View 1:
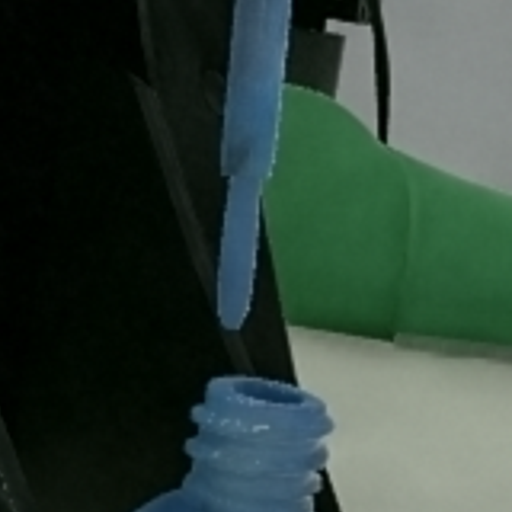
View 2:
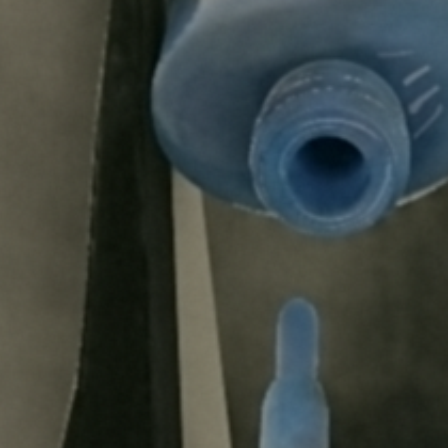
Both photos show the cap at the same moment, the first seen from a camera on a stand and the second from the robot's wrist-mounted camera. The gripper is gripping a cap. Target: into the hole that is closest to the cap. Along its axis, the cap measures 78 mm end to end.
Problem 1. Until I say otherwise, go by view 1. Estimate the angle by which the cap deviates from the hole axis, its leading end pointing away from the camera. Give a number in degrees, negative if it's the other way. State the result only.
-4.2
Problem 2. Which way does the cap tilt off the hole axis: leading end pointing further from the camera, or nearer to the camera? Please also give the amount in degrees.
Nearer, 4.2°
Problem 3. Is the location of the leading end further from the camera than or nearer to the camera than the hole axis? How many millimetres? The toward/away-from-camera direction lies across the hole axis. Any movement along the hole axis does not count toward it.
Further, 9.1 mm
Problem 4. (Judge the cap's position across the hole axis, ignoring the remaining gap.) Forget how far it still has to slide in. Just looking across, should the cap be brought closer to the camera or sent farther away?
closer
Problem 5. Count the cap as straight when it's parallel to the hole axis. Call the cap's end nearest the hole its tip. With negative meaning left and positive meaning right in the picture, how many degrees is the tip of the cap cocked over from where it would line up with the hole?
4.2°
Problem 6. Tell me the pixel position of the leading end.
x=230, y=327
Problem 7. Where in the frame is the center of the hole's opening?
x=268, y=393
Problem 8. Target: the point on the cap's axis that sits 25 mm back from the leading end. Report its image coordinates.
x=259, y=44
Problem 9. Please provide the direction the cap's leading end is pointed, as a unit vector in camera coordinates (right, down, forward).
[-0.11, 0.96, 0.28]
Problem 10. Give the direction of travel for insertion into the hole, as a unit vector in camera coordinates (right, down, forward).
[-0.18, 0.92, 0.34]
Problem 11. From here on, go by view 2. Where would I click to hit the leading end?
x=298, y=305
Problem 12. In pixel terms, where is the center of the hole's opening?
x=328, y=175
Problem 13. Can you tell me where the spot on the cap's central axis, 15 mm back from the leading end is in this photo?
x=295, y=407
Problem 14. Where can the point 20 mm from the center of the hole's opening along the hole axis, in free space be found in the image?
x=323, y=277
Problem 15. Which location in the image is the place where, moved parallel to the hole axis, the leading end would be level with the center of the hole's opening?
x=299, y=288
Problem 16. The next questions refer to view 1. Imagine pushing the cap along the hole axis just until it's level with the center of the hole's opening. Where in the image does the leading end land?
x=224, y=362
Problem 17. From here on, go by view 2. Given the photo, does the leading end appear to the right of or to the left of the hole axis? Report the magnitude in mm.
Left, 1.8 mm
